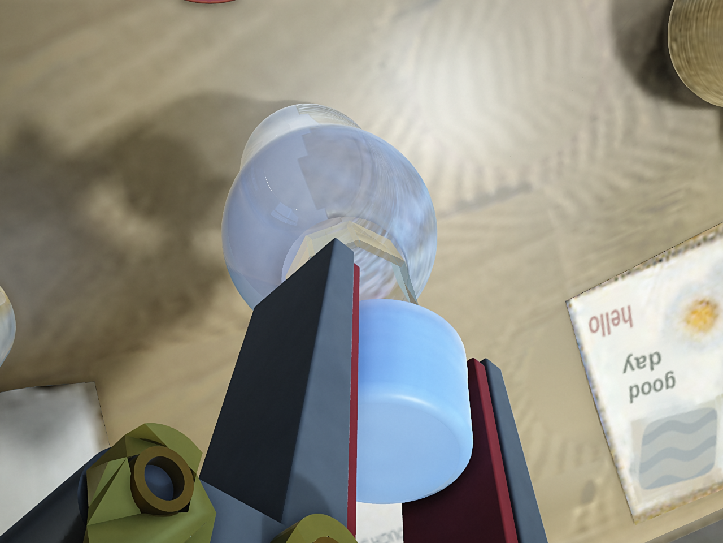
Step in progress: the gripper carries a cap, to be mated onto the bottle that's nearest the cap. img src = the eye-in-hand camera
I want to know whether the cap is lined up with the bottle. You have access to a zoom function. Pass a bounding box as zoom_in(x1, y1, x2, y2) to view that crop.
zoom_in(170, 180, 480, 490)
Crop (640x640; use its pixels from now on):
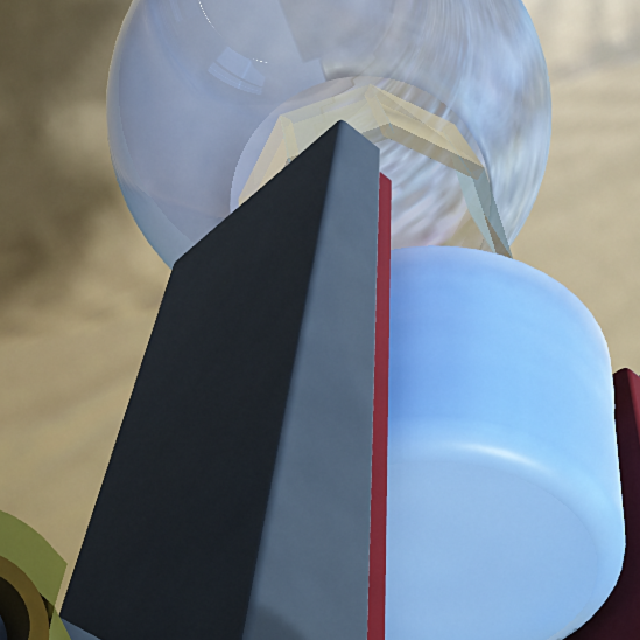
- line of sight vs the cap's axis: 45.5°
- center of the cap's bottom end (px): (437, 369)
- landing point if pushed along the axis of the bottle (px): (423, 332)
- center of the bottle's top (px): (379, 257)
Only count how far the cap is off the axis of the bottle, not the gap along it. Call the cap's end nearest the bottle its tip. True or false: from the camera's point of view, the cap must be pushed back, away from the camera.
False
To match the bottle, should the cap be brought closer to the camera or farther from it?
Closer
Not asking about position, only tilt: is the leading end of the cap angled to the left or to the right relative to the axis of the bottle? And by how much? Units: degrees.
15.1° right
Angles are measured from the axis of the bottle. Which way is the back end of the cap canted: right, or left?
It's canted left.
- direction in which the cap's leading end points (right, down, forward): [0.04, -0.62, 0.78]
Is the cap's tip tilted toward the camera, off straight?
Yes.
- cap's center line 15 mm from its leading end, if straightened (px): (463, 440)
